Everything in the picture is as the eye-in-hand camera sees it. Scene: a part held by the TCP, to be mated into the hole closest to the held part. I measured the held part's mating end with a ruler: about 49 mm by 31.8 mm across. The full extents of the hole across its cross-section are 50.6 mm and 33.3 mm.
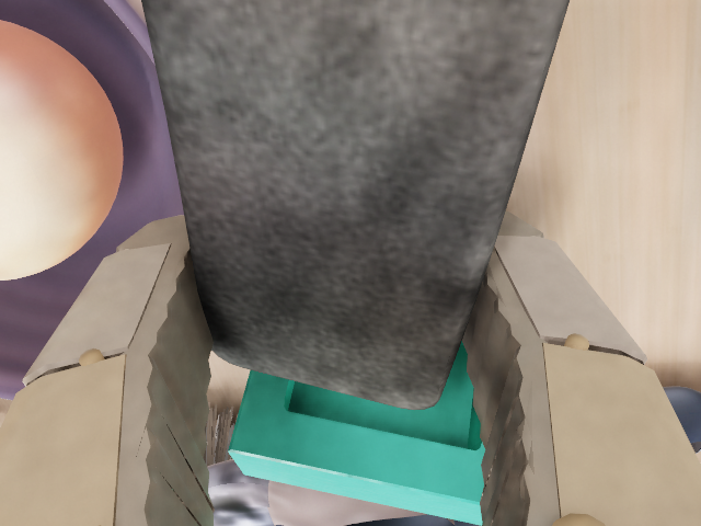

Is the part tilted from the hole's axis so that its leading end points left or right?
Right

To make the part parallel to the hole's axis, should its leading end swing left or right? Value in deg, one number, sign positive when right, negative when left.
-4

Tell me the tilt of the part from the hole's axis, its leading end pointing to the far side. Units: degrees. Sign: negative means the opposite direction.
-14

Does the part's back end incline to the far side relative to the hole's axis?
Yes

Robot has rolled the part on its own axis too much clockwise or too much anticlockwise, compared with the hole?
clockwise

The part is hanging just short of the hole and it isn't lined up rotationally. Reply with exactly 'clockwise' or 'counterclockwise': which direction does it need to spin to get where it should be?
counterclockwise

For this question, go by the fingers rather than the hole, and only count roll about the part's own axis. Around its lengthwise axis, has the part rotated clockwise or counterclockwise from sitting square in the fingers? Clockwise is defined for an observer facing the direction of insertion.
Clockwise

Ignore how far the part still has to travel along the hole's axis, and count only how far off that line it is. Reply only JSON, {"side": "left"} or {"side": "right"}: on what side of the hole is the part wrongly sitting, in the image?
{"side": "left"}

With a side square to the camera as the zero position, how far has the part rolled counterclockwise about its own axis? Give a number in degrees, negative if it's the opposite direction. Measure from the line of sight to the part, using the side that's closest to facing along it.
-12

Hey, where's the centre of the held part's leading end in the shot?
[338, 331]

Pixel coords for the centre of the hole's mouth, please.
[392, 367]

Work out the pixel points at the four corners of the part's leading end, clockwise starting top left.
[270, 259], [443, 299], [420, 416], [221, 366]

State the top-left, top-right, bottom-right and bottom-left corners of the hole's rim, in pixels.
[310, 290], [494, 327], [481, 452], [281, 409]

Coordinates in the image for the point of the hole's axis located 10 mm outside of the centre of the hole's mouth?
[396, 355]

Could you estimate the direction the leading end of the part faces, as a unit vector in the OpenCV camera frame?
[-0.05, 0.65, 0.76]

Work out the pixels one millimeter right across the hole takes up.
3.9

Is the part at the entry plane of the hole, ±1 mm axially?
No

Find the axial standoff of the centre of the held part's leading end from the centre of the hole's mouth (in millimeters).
24.7 mm

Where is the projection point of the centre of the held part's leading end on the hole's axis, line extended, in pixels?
[404, 335]

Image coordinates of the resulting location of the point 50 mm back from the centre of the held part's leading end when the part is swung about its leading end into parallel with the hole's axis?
[351, 219]

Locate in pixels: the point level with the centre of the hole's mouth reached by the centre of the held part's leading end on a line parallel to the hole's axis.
[334, 363]
